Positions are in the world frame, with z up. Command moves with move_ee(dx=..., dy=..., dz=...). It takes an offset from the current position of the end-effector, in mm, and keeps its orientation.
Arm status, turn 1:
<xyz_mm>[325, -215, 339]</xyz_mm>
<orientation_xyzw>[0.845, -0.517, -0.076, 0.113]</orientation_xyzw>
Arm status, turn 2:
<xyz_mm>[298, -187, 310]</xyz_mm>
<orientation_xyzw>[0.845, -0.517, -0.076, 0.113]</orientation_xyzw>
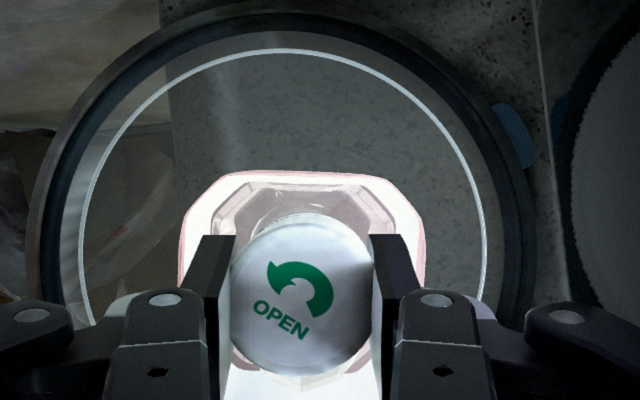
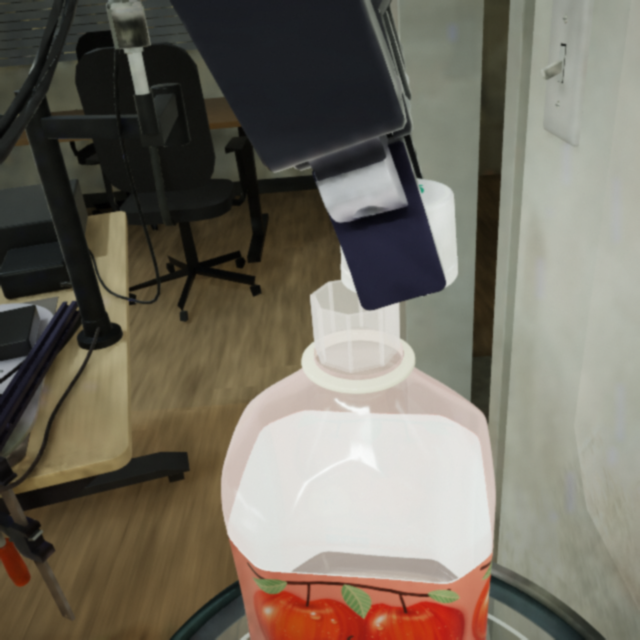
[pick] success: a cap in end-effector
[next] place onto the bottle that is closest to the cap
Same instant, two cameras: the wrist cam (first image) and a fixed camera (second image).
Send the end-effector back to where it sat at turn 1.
move_ee(dx=27, dy=-28, dz=29)
